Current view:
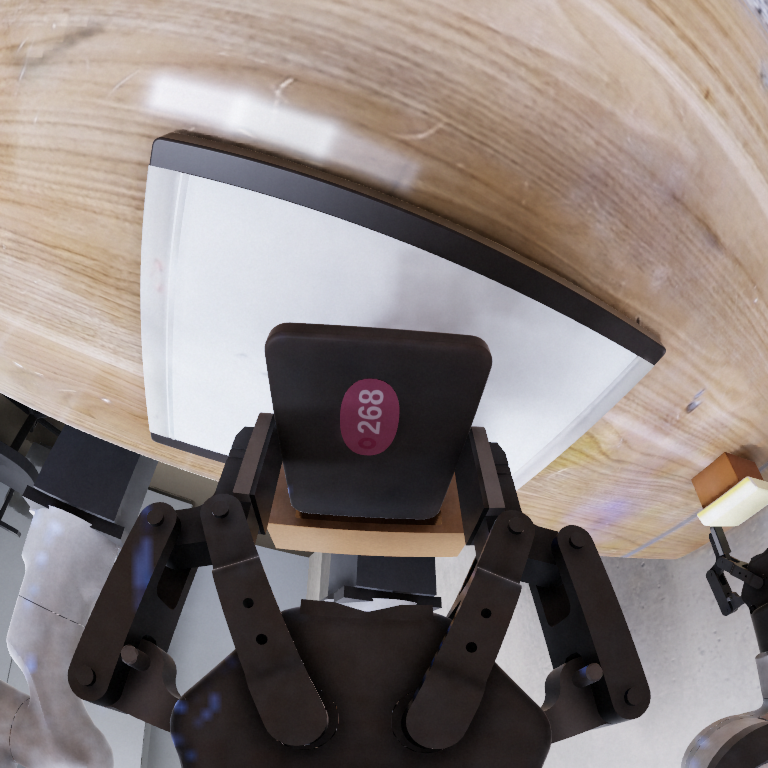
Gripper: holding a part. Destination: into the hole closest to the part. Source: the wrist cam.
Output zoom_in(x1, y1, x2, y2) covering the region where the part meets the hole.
zoom_in(270, 290, 570, 590)
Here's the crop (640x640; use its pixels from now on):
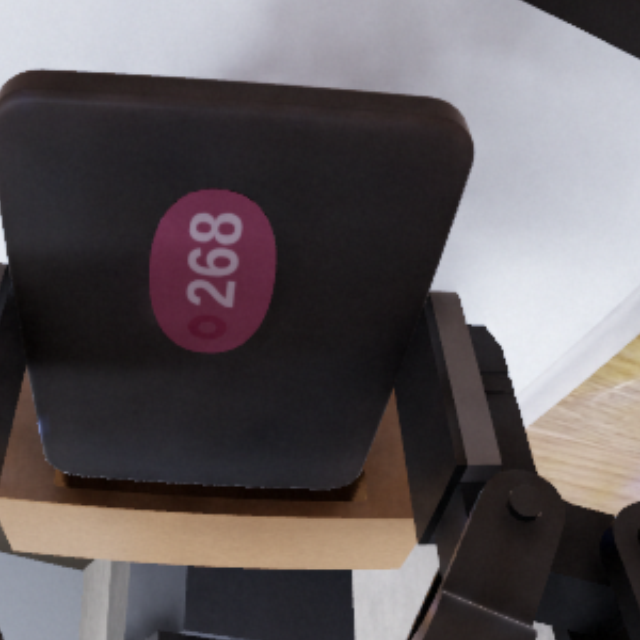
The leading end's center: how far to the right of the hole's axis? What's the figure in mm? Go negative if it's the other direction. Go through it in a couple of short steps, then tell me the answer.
Leading end at (202, 473), hole at (211, 480)
Gap along the axis ≈ 2.0 mm
Pushed straight in, it lands at (202, 477)
Its miss has a component of 9.0 px to the left
Scale that way ≈ 4.66 px/mm
Offset = 9.0 / 4.66 = 1.9 mm
=> -1.9
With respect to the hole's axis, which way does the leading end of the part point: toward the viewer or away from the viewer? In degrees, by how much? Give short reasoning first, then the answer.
Leading end at (202, 473)
50 mm back along its center line: (215, 328)
If it were straight, that would be at (212, 338)
The difference has a component of 11.0 px away from the viewer
At about 4.88 px/mm, that's 11.0 / 4.88 = 2.3 mm
Its back end leans asin(2.3 / 50) = 3° that way, so its leading end points toward the viewer
=> 3° toward
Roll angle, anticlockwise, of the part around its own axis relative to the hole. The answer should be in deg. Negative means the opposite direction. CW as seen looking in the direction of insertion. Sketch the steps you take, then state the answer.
Across its leading end, its midline runs from (63, 463) to (342, 478)
Matched to the hole, that would run from (63, 463) to (342, 478)
So it's rolled about 0°
=> 0
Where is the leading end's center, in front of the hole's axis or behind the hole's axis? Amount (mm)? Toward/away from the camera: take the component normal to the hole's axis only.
0.5 mm behind
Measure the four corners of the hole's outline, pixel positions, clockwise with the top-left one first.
(58, 452), (365, 468), (367, 501), (53, 486)
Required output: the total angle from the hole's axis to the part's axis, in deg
3
